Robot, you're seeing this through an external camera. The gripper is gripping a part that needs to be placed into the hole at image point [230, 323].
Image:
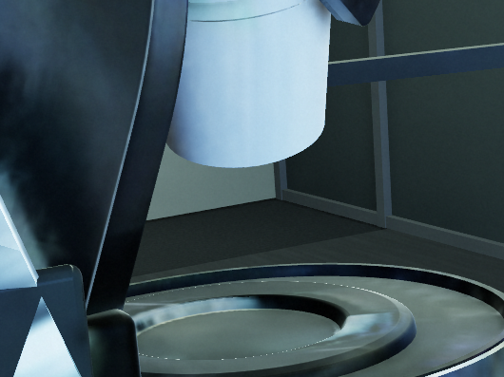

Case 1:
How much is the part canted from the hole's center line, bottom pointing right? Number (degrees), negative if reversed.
0

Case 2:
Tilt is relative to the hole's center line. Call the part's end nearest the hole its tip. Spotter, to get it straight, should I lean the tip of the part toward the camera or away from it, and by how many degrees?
Toward the camera, 21°

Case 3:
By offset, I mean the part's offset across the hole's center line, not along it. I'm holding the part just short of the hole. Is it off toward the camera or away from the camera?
It's off away from the camera.
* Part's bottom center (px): x=243, y=129
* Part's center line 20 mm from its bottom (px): x=237, y=50
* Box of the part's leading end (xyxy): [164, 92, 324, 170]
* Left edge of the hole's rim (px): x=115, y=332
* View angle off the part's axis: 61 degrees
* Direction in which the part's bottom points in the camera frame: [0.14, 0.78, 0.61]
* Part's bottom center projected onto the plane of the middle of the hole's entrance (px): x=257, y=313
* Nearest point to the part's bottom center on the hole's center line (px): x=215, y=137
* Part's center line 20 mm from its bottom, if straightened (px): x=237, y=41
